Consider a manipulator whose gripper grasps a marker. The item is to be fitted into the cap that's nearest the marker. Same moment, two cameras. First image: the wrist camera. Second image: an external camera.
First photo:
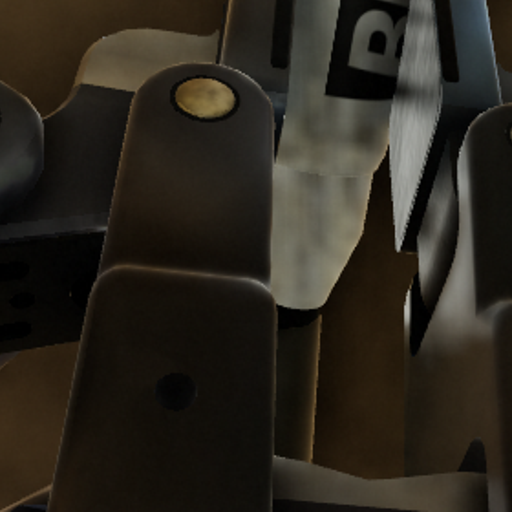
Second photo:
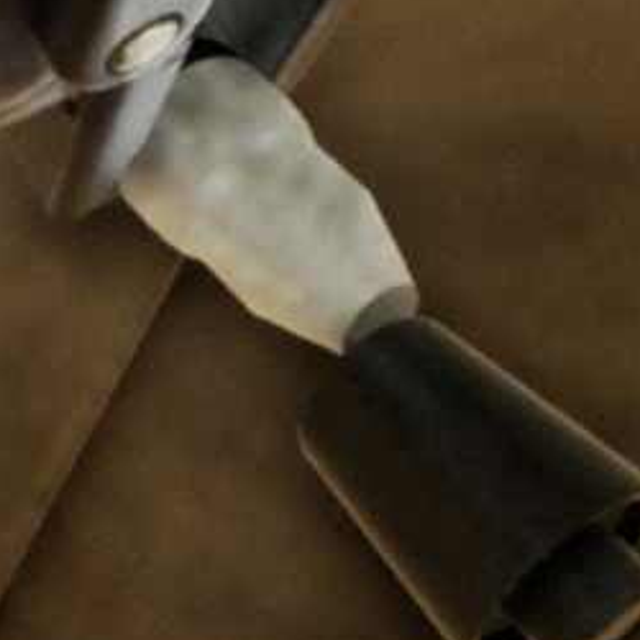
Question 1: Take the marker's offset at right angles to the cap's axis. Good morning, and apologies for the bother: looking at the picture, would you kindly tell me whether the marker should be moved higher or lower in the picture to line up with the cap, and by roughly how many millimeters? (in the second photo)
Lower, by 4.5 mm
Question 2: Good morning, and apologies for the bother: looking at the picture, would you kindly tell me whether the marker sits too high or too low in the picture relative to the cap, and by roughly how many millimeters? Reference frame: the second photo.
Too high, by 4.5 mm
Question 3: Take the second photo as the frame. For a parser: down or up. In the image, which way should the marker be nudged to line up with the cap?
down
